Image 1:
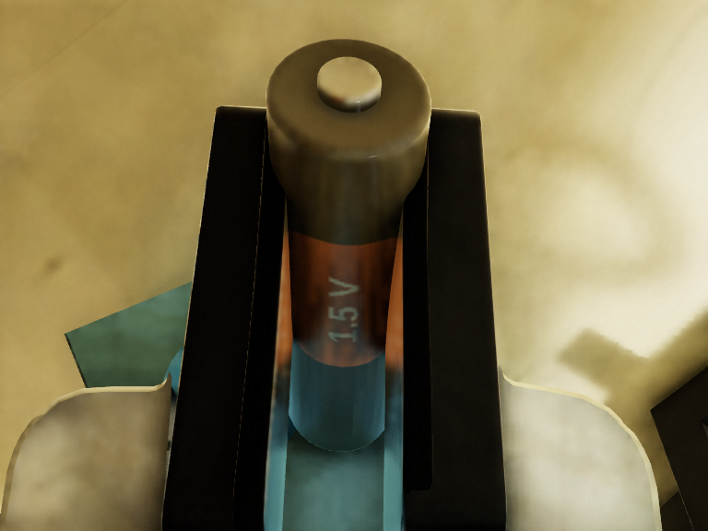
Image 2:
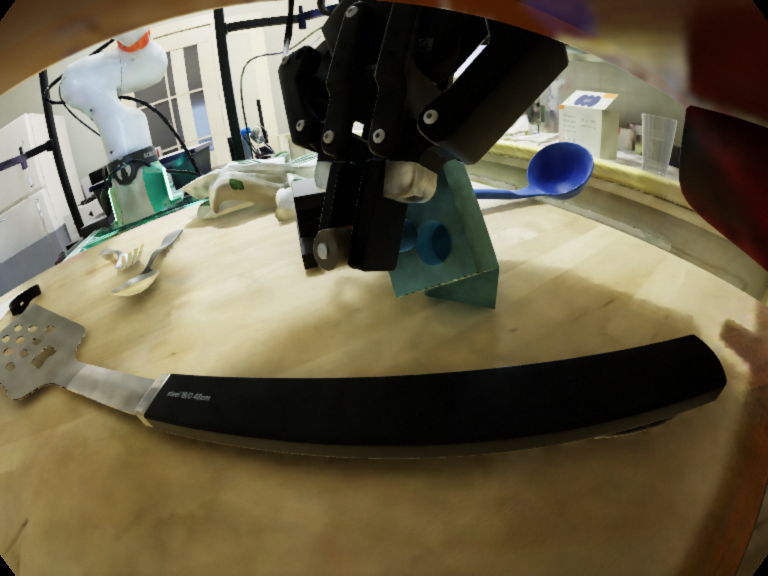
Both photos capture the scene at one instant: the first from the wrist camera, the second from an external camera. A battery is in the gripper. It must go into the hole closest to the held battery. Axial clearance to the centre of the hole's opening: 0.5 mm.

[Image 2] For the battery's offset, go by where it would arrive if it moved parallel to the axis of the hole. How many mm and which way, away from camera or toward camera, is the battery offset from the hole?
13 mm away from the camera.
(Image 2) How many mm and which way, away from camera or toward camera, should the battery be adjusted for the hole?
13 mm toward the camera.
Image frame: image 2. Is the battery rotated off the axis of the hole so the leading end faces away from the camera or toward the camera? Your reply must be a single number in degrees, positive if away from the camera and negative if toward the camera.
-1.1
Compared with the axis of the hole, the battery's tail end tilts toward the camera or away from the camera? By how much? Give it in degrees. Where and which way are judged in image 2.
away, 1.1°
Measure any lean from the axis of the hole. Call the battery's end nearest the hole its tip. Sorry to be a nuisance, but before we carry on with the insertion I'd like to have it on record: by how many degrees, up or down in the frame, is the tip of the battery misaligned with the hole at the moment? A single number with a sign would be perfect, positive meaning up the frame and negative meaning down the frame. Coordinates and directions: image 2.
+3.8°
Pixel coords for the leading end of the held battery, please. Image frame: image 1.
(338, 403)
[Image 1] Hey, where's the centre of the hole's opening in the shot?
(234, 391)
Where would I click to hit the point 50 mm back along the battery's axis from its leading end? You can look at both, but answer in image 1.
(364, 97)
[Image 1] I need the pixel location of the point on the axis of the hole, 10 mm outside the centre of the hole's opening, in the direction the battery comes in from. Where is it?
(228, 354)
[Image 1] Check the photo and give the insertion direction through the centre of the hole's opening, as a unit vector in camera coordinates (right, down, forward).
[-0.05, 0.55, 0.83]
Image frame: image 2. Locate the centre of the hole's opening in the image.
(432, 242)
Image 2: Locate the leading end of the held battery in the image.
(406, 234)
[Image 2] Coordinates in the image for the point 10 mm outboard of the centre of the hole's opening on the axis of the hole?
(420, 243)
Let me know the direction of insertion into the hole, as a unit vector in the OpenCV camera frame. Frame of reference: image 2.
[0.62, -0.13, 0.78]
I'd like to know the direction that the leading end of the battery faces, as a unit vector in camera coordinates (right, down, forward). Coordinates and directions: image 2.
[0.63, -0.20, 0.75]
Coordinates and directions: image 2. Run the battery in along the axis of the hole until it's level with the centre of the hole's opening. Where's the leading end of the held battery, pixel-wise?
(407, 234)
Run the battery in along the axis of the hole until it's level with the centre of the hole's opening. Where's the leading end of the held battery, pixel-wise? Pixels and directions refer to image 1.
(338, 404)
